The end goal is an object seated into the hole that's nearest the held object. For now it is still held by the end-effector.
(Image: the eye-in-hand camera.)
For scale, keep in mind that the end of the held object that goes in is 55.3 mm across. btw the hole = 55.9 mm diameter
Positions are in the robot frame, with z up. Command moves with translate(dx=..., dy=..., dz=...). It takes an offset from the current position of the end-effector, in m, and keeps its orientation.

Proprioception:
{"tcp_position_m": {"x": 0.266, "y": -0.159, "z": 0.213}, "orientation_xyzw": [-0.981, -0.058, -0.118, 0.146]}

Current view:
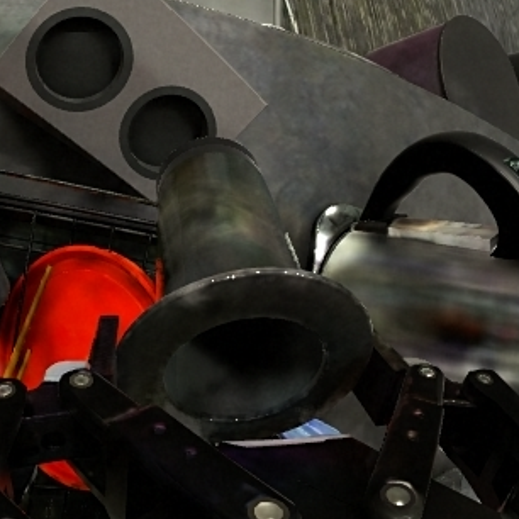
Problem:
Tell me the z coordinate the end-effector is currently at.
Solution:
0.213 m
